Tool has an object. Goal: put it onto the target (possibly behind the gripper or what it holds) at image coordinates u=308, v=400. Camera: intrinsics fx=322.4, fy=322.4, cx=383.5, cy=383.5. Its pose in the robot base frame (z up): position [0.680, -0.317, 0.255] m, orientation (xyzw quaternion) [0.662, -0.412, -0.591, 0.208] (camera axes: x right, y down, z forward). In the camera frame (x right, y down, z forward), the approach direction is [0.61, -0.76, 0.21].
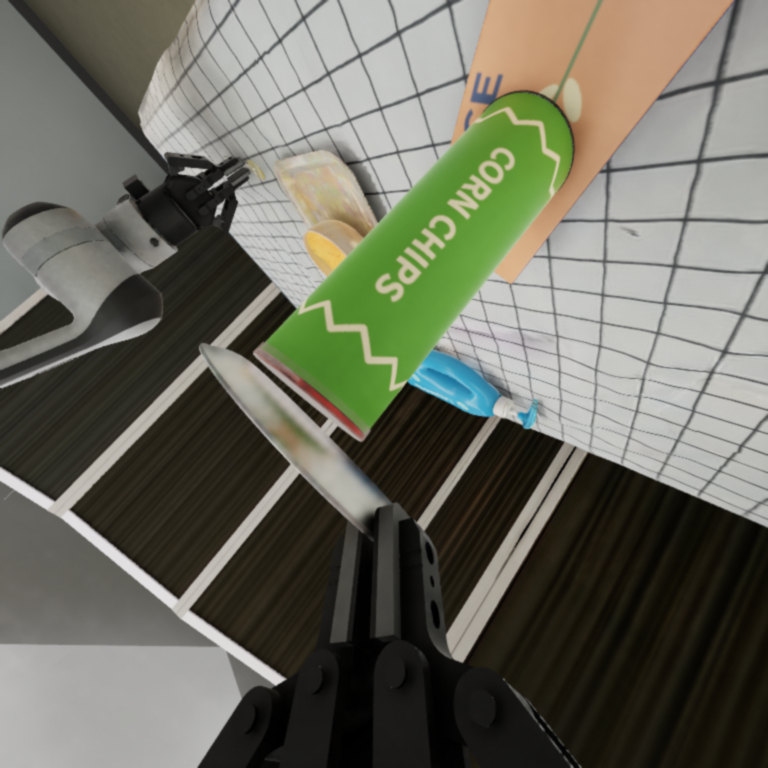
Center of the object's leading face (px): [325, 435]
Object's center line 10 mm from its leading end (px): [310, 450]
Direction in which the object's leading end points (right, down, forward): [0.69, -0.69, 0.21]
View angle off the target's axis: 88°
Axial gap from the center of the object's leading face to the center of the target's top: 8 mm
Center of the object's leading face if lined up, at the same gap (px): [296, 413]
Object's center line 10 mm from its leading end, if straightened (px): [312, 451]
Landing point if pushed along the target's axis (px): [335, 422]
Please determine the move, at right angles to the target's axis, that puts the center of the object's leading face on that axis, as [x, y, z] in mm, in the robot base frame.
[9.6, 15.8, 0.0]
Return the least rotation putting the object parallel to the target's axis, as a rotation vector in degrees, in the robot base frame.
[6, -1, 0]
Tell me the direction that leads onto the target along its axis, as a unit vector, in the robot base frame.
[0.00, 0.00, -1.00]
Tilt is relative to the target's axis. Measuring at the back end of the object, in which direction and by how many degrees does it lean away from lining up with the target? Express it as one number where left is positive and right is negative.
+6°
